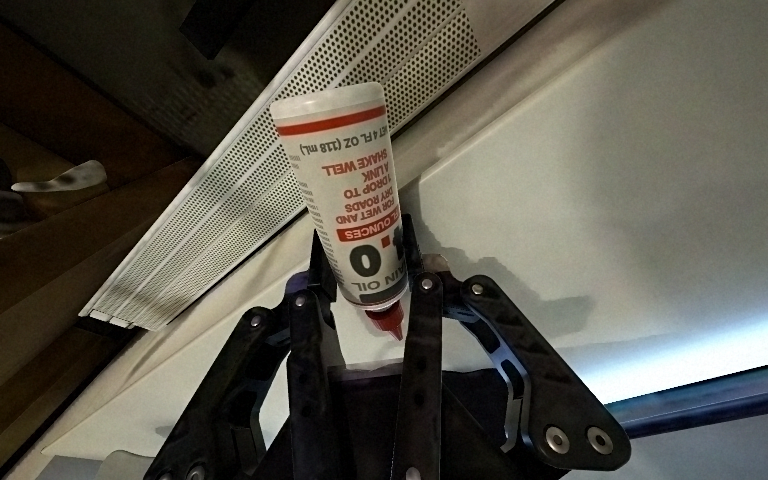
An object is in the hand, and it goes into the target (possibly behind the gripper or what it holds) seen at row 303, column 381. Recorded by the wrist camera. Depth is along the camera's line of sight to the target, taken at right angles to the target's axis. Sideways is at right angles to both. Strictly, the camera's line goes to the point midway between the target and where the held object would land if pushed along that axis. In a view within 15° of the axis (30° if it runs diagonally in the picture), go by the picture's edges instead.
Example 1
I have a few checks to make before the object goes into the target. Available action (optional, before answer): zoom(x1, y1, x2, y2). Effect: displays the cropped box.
zoom(300, 220, 450, 370)
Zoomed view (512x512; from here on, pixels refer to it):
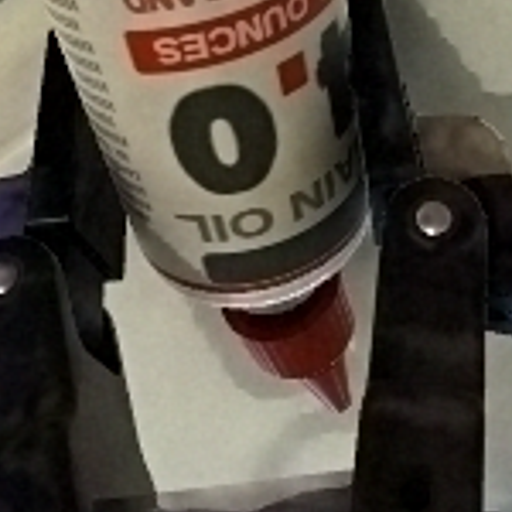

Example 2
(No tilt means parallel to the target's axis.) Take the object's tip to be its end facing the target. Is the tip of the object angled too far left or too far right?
Too far left

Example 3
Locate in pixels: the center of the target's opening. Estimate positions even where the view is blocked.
(278, 284)

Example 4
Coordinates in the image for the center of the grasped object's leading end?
(272, 273)

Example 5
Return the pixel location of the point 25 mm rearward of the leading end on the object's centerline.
(247, 176)

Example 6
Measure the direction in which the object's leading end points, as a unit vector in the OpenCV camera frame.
[0.16, 0.81, 0.56]

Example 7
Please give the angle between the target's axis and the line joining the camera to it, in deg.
41.2

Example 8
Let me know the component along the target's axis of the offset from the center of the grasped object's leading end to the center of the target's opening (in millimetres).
3.4

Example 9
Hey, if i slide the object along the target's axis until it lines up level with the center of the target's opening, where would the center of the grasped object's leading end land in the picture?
(277, 284)

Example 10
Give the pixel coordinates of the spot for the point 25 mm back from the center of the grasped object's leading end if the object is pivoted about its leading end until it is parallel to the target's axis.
(225, 184)

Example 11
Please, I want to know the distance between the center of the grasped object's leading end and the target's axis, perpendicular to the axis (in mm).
0.3
